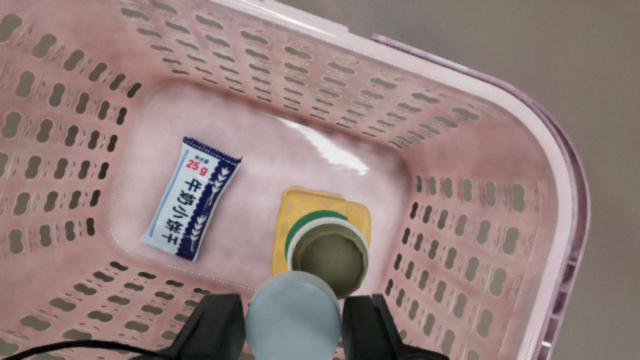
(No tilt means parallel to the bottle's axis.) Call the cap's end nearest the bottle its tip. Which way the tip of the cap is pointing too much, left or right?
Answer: It points too much to the right.

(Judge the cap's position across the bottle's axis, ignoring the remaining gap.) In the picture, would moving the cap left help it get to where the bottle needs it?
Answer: No

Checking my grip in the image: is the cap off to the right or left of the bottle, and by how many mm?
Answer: Left, 21.2 mm

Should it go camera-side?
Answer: Yes.

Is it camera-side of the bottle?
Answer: No.
